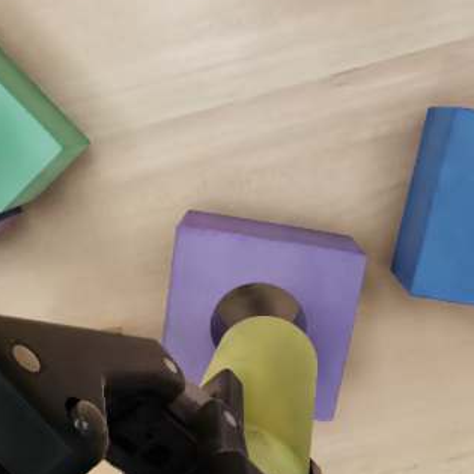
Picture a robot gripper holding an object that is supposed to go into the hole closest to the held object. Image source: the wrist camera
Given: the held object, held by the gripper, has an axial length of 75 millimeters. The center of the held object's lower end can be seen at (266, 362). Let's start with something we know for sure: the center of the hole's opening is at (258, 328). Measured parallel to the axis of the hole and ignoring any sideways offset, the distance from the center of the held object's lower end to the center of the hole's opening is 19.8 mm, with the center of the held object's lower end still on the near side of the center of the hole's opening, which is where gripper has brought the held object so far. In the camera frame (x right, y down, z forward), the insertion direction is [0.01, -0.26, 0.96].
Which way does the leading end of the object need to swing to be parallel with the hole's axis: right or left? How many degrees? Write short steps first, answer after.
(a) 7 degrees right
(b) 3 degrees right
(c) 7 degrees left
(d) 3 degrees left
Leading end at (266, 362)
50 mm back along its center line: (247, 435)
If it were straight, that would be at (268, 433)
The difference has a component of 20.5 px left
At about 3.36 px/mm, that's 20.5 / 3.36 = 6.1 mm
Its back end leans asin(6.1 / 50) = 7° that way, so its leading end points right
So: c
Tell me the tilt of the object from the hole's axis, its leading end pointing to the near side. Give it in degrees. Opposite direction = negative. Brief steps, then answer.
Leading end at (266, 362)
50 mm back along its center line: (247, 435)
If it were straight, that would be at (268, 433)
The difference has a component of 3.2 px to the far side
At about 2.99 px/mm, that's 3.2 / 2.99 = 1.1 mm
Its back end leans asin(1.1 / 50) = 1° that way, so its leading end points to the near side
So: 1
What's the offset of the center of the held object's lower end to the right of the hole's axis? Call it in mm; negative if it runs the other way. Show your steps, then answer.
Leading end at (266, 362), hole at (258, 328)
Gap along the axis ≈ 19.8 mm
Pushed straight in, it lands at (266, 342)
Its miss has a component of 7.5 px right
Scale that way ≈ 2.45 px/mm
Offset = 7.5 / 2.45 = 3.1 mm
So: 3.1
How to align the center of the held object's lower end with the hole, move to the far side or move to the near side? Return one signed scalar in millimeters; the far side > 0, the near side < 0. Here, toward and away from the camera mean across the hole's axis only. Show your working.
Leading end at (266, 362), hole at (258, 328)
Gap along the axis ≈ 19.8 mm
Pushed straight in, it lands at (266, 342)
Its miss has a component of 13.4 px to the far side
Scale that way ≈ 2.29 px/mm
Offset = 13.4 / 2.29 = 5.9 mm
So: -5.9
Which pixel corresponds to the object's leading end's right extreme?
(317, 364)
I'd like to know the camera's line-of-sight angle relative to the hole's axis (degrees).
21
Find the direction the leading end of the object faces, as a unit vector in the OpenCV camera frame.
[0.13, -0.28, 0.95]
